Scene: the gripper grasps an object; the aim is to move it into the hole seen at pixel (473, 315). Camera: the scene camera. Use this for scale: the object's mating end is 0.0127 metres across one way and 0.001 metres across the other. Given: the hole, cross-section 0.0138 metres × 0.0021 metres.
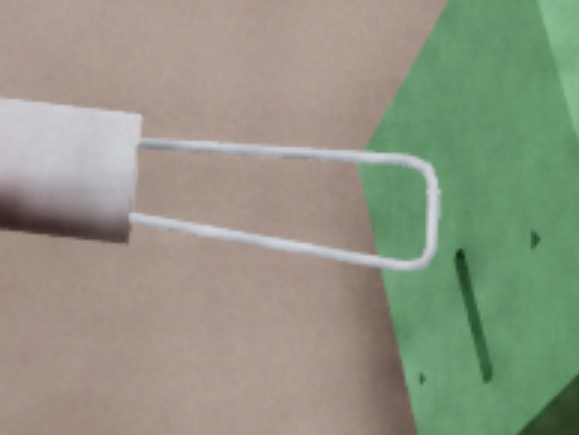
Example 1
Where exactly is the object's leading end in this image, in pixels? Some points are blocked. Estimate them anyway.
(438, 216)

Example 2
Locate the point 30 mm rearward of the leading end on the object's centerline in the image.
(119, 181)

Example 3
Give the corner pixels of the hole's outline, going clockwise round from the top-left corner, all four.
(461, 244), (494, 377), (484, 387), (453, 256)

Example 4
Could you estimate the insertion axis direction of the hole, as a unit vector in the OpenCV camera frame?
[0.96, -0.06, 0.27]

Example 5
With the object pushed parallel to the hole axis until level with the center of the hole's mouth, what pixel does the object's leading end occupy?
(458, 216)

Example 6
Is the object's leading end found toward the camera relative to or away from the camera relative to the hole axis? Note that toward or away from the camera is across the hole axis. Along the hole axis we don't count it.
away

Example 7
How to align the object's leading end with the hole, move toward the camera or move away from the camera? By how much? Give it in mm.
toward, 3.4 mm

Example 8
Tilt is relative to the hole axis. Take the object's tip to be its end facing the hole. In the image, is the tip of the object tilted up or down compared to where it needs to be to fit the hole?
down

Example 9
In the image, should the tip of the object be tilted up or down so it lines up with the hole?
up

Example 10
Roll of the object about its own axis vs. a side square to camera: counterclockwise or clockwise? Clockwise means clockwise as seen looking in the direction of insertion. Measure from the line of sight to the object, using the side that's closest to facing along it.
counterclockwise

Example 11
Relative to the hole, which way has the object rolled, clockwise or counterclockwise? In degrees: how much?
clockwise, 1°

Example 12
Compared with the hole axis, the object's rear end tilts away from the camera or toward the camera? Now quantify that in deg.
away, 15°
